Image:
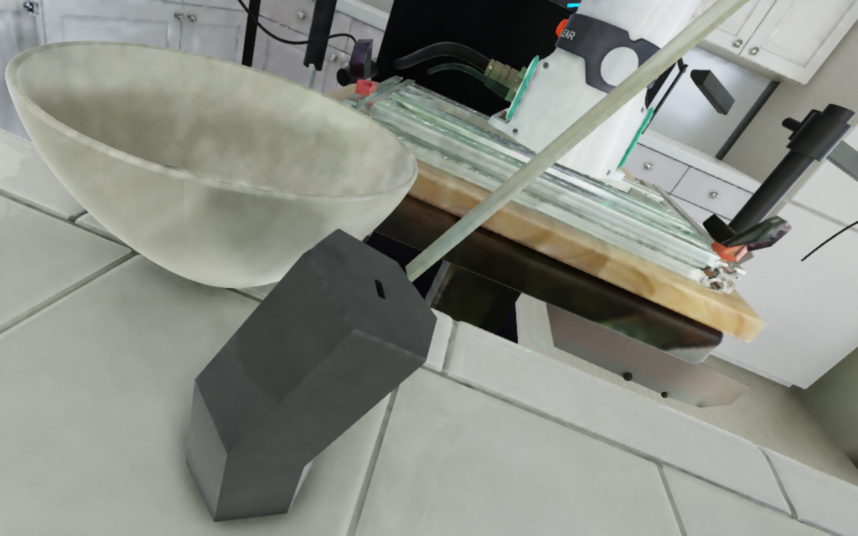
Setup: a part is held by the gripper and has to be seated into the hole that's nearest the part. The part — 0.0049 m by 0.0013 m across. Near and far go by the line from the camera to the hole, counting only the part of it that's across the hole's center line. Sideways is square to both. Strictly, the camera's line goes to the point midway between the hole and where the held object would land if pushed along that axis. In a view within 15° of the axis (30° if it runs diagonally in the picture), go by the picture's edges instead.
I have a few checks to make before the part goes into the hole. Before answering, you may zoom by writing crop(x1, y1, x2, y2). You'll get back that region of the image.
crop(340, 170, 510, 340)
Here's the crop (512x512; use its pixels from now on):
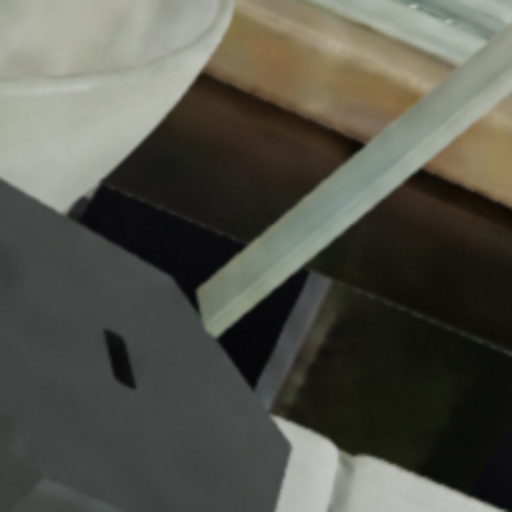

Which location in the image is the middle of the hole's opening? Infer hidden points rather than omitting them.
(119, 358)

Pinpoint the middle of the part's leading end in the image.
(206, 313)

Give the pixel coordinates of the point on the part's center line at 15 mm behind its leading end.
(372, 173)

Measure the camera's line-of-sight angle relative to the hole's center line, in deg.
64

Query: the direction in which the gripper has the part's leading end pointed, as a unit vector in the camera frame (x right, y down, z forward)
[-0.74, 0.62, 0.26]

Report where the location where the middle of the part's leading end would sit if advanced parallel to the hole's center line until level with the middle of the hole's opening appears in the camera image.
(145, 373)

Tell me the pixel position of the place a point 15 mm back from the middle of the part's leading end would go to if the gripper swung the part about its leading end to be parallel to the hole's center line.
(358, 162)

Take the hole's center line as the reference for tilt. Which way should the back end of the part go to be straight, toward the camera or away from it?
Toward the camera, by 4°.

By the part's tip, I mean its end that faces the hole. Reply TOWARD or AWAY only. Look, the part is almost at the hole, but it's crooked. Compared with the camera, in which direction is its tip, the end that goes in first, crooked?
TOWARD

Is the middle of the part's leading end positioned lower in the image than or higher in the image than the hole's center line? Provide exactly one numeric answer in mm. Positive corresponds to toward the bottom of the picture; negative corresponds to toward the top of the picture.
2.0

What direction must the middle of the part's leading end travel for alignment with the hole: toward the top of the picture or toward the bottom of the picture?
up

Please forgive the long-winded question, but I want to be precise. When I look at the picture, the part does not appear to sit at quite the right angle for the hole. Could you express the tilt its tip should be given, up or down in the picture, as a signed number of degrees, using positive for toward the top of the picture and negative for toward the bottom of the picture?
-4°

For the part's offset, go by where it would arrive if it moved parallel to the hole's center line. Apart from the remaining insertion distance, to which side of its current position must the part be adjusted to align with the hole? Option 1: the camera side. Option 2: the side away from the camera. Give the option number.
1

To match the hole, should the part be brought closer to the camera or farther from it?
Closer
